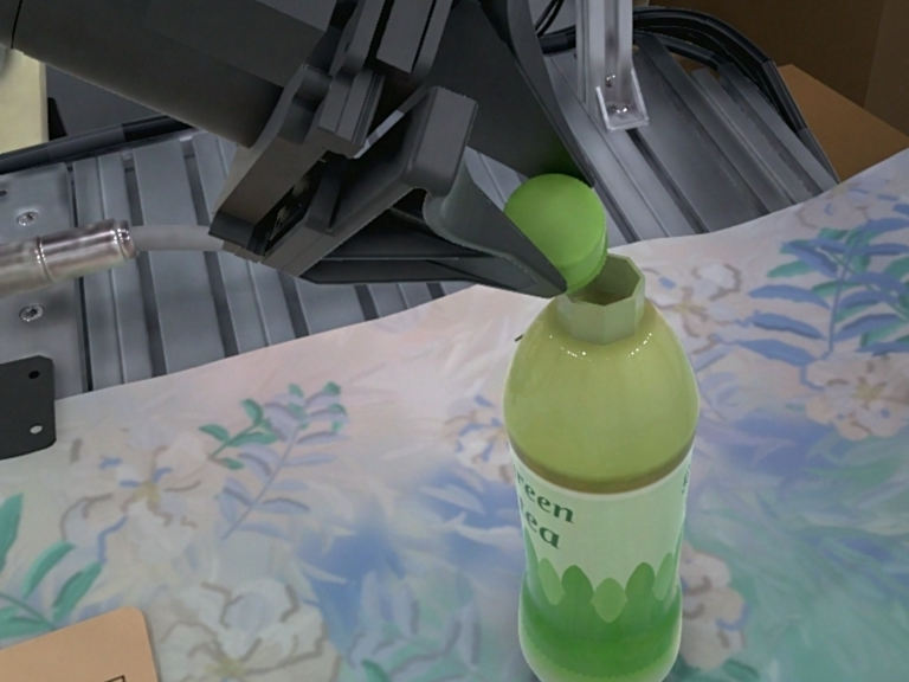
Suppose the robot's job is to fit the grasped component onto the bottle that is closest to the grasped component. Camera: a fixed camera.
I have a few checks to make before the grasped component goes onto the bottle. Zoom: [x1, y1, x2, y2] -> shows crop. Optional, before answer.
[430, 100, 740, 410]
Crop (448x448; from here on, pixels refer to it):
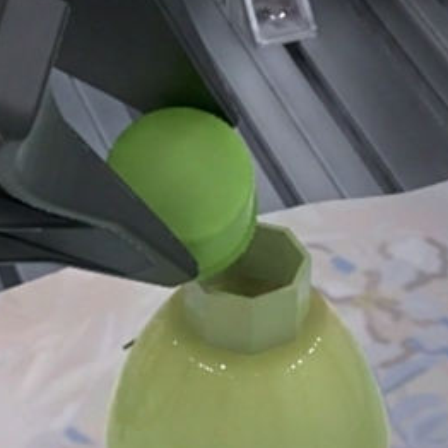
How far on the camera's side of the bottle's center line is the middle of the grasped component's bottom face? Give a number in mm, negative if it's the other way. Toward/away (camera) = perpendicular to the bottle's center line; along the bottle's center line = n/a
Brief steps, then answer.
Leading end at (178, 209), bottle at (247, 260)
Gap along the axis ≈ 10.5 mm
Pushed straight on, it lands at (179, 246)
Its miss has a component of 14.2 px away from the camera
Scale that way ≈ 3.15 px/mm
Offset = 14.2 / 3.15 = 4.5 mm
Answer: -4.5
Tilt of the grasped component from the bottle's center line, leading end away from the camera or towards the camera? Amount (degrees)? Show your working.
If it were straight, the grasped component would be seen about 50° from end-on
It's seen about 21° from end-on
Its rear end leans 50 - 21 = 29° towards the camera, so its leading end points away from the camera
Answer: away, 29 degrees
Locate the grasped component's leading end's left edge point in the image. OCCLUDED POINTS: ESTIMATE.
(98, 209)
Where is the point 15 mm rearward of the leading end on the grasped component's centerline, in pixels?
(177, 181)
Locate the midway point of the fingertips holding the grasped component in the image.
(209, 197)
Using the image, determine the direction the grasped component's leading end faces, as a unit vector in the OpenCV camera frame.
[0.08, 0.29, 0.95]
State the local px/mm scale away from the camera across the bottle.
3.2
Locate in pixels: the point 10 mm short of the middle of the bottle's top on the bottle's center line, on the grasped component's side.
(247, 223)
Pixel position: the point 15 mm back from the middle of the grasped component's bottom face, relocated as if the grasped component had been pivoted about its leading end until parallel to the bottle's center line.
(176, 152)
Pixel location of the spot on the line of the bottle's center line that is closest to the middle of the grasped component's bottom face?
(247, 222)
